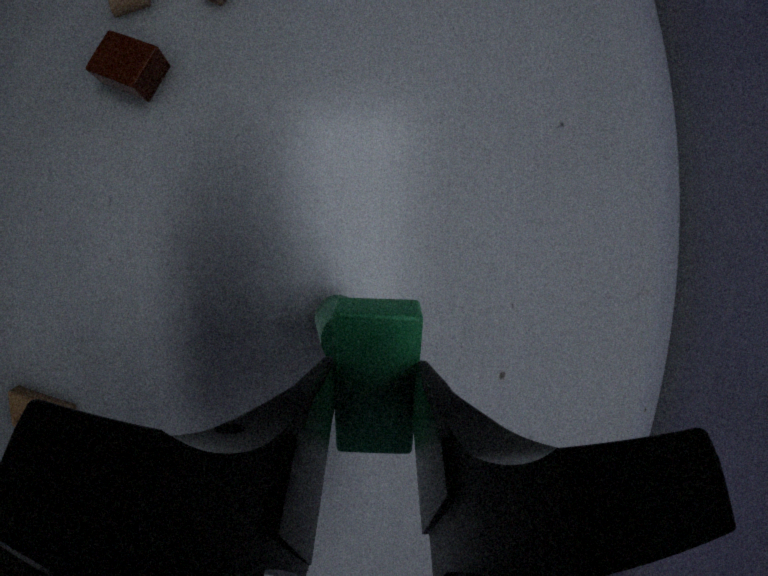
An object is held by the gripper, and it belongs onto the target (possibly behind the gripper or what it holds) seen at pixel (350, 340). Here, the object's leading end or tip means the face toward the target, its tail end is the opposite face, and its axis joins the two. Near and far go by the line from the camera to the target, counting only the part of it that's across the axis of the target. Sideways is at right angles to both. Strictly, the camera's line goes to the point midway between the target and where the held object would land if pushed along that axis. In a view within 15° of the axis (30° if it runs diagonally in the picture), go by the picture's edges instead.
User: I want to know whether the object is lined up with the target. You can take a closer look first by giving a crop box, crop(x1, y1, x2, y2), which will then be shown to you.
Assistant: crop(270, 250, 490, 470)
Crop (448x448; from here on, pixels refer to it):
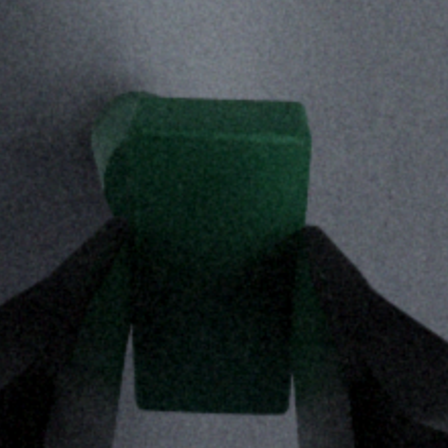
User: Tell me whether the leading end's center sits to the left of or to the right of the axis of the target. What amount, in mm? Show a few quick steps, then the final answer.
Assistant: Leading end at (216, 243), target at (163, 183)
Gap along the axis ≈ 52.4 mm
Pushed straight on, it lands at (173, 176)
Its miss has a component of 11.9 px to the right
Scale that way ≈ 3.92 px/mm
Offset = 11.9 / 3.92 = 3.0 mm
Final answer: 3.0 mm right
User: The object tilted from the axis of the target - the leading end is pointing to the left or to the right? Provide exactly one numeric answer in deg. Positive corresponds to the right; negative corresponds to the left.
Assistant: +18
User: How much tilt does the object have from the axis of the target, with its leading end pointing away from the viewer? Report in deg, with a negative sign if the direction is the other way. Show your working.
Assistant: Leading end at (216, 243)
10 mm back along its center line: (215, 272)
If it were straight, that would be at (228, 261)
The difference has a component of 3.4 px away from the viewer
At about 5.01 px/mm, that's 3.4 / 5.01 = 0.7 mm
Its tail end leans asin(0.7 / 10) = 4° that way, so its leading end points toward the viewer
Final answer: -4
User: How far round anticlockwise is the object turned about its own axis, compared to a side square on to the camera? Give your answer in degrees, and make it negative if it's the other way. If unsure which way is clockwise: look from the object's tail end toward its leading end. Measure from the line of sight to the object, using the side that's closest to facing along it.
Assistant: +1
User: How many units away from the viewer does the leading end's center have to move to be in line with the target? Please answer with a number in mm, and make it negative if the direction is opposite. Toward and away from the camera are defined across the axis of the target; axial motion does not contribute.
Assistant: +0.2
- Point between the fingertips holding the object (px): (216, 214)
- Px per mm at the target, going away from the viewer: 3.8
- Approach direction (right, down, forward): [-0.23, -0.13, 0.97]
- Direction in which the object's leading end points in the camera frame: [0.01, -0.33, 0.94]
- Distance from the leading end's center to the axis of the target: 3.0 mm
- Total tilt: 18 degrees
